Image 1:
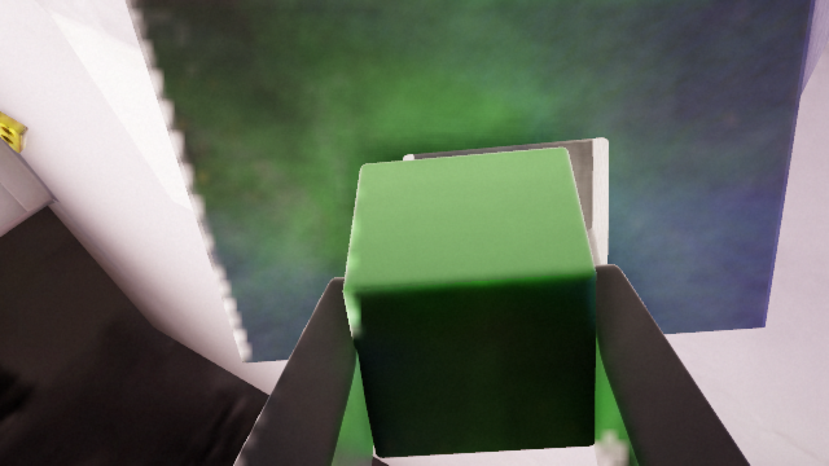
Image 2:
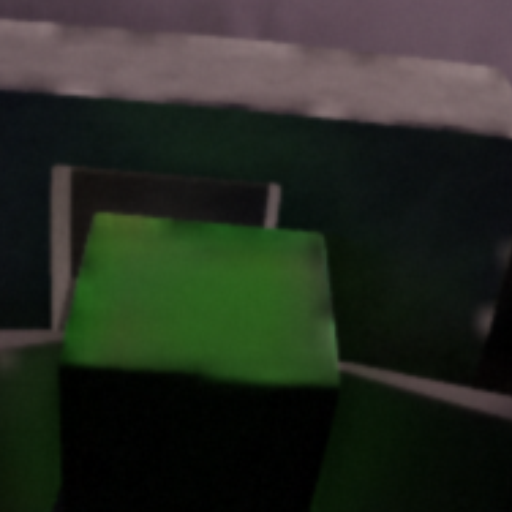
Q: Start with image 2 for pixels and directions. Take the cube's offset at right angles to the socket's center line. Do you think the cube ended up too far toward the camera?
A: No

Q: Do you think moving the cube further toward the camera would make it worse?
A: No

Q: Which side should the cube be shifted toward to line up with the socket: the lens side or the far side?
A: the lens side

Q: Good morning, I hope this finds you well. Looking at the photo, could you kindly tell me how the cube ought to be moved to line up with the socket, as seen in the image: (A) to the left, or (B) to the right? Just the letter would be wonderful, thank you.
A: A

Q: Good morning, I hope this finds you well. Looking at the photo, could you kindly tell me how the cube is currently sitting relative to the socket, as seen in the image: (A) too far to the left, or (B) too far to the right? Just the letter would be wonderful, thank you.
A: B

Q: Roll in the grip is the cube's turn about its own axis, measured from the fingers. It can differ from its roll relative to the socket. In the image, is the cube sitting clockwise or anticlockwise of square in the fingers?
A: anticlockwise

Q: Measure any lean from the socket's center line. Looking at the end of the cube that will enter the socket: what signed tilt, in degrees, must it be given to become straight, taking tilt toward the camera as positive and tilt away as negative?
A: -2°
